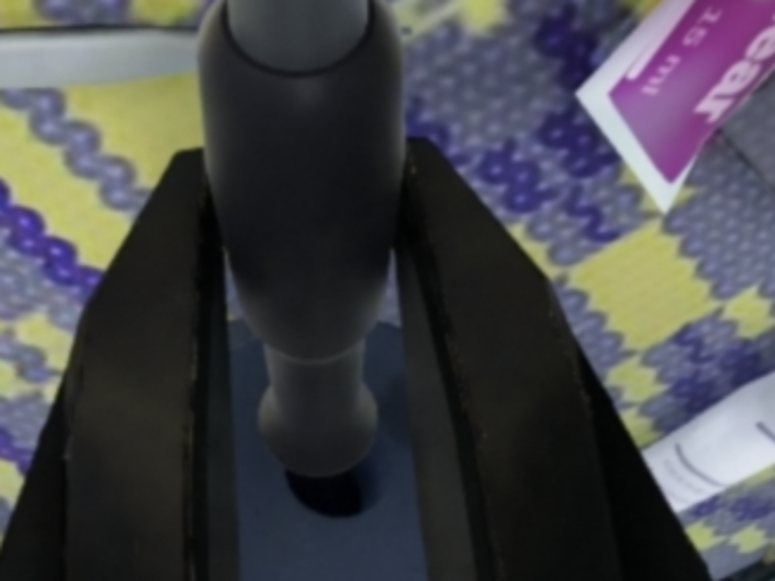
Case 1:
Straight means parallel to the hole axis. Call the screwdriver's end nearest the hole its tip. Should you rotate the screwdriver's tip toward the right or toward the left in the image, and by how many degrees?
Toward the left, 7°

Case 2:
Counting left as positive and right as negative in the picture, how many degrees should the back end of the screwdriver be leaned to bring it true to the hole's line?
-7°

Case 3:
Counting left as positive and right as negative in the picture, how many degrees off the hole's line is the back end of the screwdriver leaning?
7°

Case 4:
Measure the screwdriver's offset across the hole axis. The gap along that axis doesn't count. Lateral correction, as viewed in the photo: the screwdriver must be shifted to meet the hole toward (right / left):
Right

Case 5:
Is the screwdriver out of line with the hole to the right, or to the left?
left

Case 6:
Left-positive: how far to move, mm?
-5.3 mm

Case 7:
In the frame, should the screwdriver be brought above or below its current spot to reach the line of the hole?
Below
